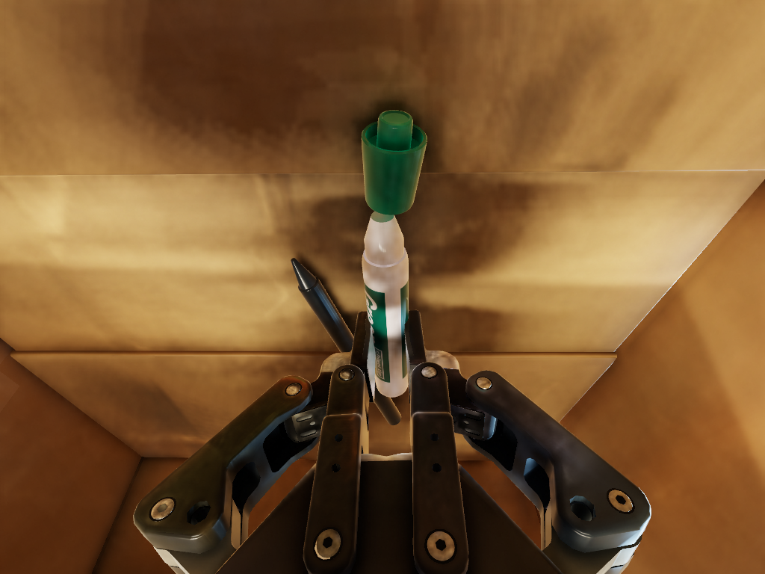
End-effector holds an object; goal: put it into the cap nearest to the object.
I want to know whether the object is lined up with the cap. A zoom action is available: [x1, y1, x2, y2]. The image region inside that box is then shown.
[310, 150, 490, 330]
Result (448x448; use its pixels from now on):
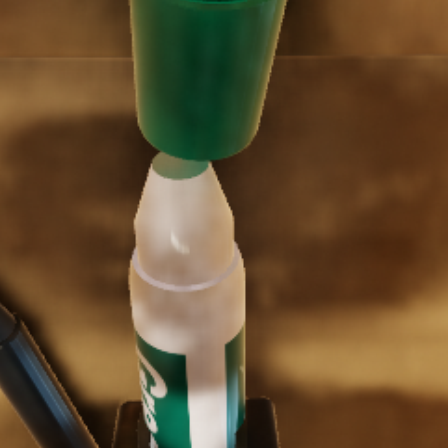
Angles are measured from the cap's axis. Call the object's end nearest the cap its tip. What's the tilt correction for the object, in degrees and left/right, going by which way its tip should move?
6° right
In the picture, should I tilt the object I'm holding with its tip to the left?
No
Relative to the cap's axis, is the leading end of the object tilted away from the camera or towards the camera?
Away
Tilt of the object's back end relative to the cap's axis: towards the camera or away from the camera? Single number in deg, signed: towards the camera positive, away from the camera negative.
5
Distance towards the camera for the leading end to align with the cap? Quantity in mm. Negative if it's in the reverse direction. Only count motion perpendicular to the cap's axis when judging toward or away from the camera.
-1.8
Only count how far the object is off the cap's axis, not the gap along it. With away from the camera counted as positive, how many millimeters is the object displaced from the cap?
-1.8 mm
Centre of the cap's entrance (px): [197, 123]
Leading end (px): [180, 162]
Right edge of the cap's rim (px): [252, 127]
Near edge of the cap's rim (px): [195, 158]
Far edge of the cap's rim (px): [199, 91]
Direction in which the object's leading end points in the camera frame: [-0.05, -0.71, -0.70]
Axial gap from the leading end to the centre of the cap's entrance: 5.5 mm
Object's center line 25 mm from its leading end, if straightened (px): [172, 287]
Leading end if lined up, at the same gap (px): [195, 155]
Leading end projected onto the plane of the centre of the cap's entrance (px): [182, 130]
